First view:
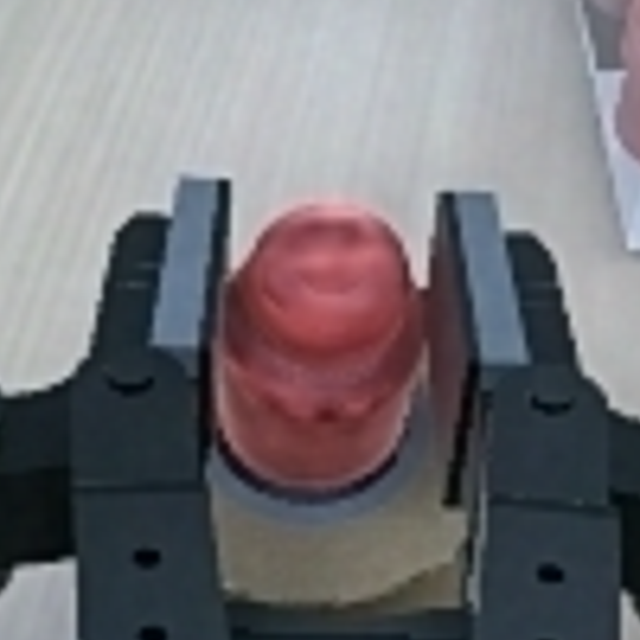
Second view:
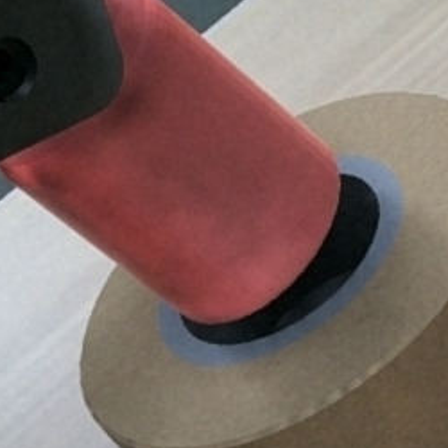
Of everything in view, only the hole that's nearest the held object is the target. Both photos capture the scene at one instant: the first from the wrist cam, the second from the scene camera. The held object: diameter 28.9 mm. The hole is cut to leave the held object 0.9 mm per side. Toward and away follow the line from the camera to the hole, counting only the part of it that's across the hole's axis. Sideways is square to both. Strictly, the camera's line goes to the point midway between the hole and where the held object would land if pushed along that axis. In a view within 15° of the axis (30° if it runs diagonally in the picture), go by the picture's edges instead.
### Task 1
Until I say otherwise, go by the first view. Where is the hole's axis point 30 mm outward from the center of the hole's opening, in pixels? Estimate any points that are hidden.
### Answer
[315, 311]

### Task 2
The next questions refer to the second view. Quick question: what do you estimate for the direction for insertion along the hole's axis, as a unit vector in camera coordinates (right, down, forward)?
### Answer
[0.51, 0.68, 0.53]

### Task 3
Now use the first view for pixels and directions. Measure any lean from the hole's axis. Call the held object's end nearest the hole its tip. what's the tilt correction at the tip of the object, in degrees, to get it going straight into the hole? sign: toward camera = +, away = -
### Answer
+12°

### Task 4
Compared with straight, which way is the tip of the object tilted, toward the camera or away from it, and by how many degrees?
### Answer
Away from the camera, 12°

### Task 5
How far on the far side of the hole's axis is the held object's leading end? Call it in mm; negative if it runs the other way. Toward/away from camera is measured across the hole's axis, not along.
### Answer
-0.3

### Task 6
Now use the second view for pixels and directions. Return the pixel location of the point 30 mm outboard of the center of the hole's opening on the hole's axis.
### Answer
[151, 90]

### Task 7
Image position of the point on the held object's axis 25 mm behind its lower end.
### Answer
[123, 122]

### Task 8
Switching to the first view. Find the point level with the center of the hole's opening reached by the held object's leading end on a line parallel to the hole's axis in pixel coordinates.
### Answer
[311, 420]

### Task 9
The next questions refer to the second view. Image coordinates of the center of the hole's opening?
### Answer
[277, 255]

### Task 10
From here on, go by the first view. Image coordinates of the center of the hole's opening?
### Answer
[309, 418]

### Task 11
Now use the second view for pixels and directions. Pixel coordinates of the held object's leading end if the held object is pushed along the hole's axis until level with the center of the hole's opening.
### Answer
[277, 258]

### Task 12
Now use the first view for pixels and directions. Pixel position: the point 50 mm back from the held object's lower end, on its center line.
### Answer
[329, 270]

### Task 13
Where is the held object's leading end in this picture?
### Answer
[312, 402]

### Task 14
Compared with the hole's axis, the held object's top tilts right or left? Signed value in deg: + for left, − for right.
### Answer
-1

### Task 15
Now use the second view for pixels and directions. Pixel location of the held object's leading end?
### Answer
[255, 229]

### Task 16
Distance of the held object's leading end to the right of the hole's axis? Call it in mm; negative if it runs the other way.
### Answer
-0.2

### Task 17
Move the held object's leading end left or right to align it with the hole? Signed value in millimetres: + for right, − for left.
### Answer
+0.2
